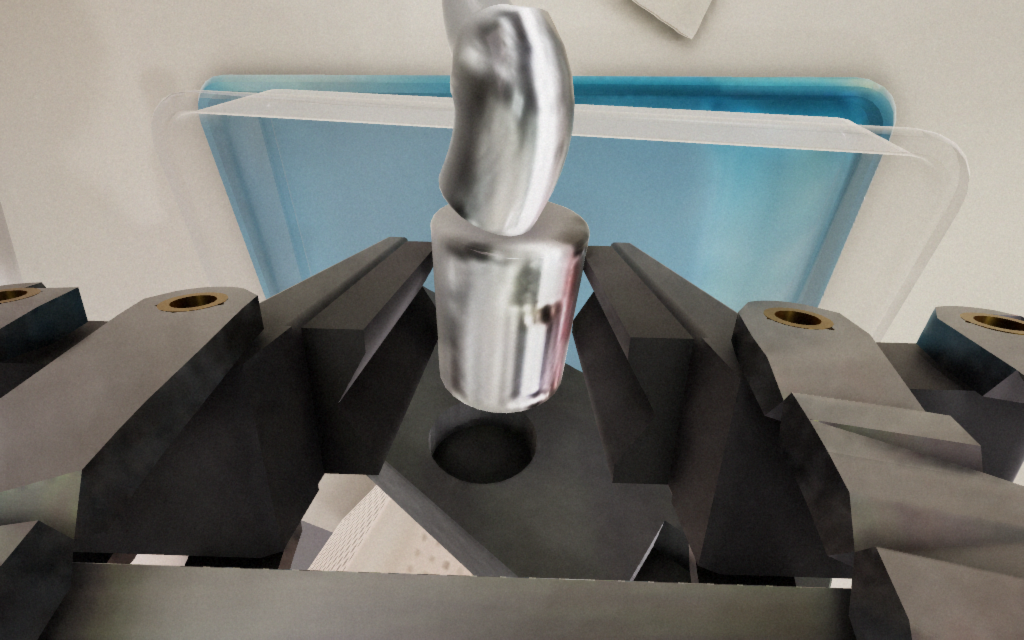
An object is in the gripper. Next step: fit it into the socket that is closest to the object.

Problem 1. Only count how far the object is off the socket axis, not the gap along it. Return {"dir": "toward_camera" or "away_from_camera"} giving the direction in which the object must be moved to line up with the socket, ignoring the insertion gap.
{"dir": "away_from_camera"}
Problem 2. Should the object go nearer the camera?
No
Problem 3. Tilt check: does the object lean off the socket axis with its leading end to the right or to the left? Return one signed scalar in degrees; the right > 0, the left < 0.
0
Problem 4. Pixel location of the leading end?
(501, 369)
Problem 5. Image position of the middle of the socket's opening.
(483, 437)
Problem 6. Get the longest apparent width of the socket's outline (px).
109 px
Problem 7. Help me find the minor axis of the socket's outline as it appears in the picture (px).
84 px
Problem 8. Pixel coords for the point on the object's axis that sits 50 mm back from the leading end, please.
(514, 172)
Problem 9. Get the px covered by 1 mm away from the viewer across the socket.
2.6
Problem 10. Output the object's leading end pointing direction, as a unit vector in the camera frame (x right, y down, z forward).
[-0.06, 0.82, 0.57]
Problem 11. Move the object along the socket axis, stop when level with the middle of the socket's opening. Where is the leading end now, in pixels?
(495, 452)
